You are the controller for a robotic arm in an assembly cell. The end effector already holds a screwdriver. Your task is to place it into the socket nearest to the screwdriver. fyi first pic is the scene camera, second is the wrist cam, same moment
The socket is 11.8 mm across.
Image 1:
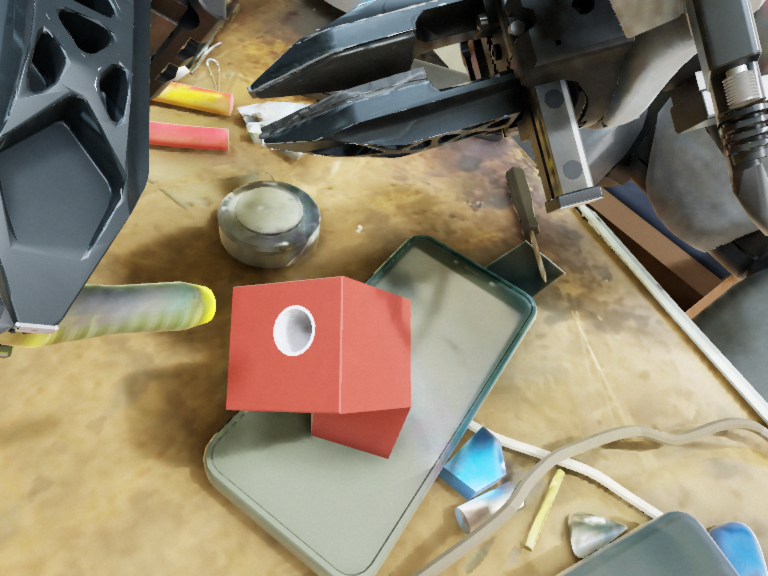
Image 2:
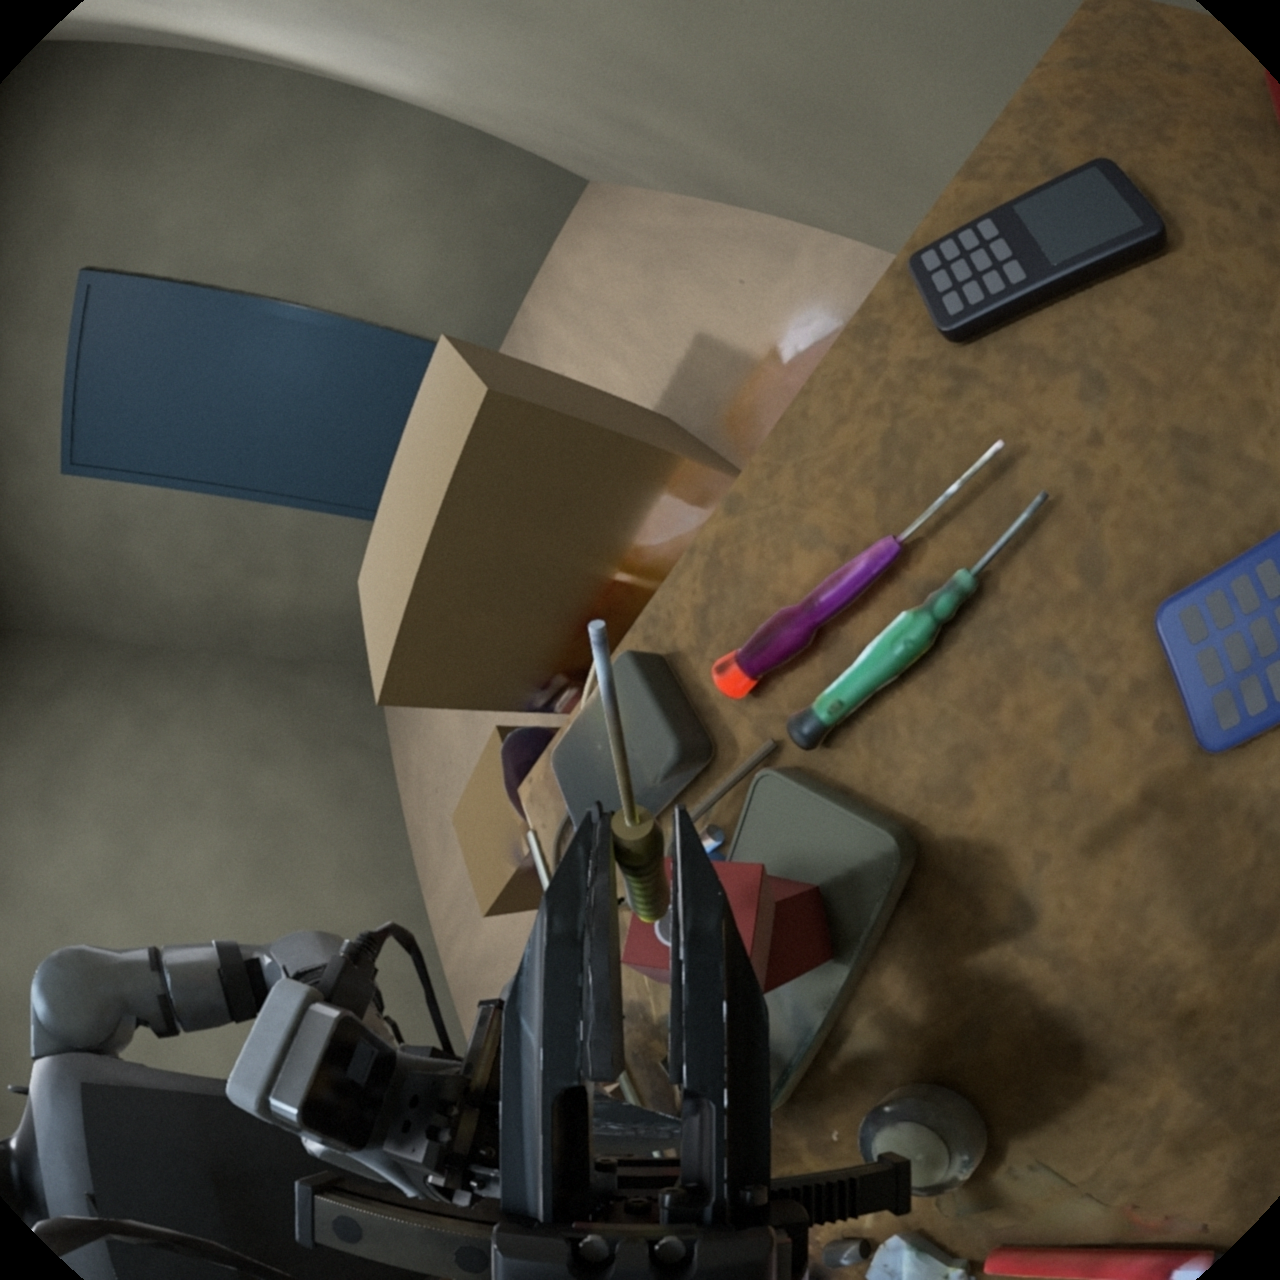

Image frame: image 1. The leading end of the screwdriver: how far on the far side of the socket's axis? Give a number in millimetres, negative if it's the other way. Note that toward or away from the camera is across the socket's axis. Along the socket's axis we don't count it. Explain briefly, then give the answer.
Image 1: leading end at (204, 304), socket at (293, 330)
Image 2: leading end at (652, 907), socket at (677, 924)
Let g be the gap along the axis, d the offset away from image 1's camera, and s the offset downward in image 1
s ≈ -2.6 mm
In image 1 it looks 20.2 mm out along the axis: 0.6 g + 0.8 d + 0.01 s = 20.2
In image 2 it looks 7.5 mm out along the axis: 0.32 g - 0.84 d + 0.43 s = 7.5
Solving: g = 31.4 mm, d = 1.7 mm
=> 1.7

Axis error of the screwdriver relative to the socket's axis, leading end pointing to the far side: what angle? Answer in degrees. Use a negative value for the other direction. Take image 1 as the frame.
-6

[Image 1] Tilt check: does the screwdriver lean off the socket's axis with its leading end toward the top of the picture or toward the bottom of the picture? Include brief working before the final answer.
Leading end at (204, 304)
20 mm back along its center line: (114, 309)
If it were straight, that would be at (123, 290)
The difference has a component of 20.8 px toward the bottom of the picture
At about 5.37 px/mm, that's 20.8 / 5.37 = 3.9 mm
Its tail end leans asin(3.9 / 20) = 11° that way, so its leading end points toward the top of the picture
=> Up
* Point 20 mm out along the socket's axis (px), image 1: (243, 322)
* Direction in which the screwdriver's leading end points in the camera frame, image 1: [0.56, -0.02, 0.83]
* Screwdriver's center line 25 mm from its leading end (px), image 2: (641, 860)
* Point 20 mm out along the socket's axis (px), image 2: (660, 907)
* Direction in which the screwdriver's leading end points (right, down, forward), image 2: [0.11, 0.77, 0.63]
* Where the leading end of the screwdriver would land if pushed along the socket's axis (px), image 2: (680, 934)
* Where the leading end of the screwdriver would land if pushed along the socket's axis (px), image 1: (290, 320)
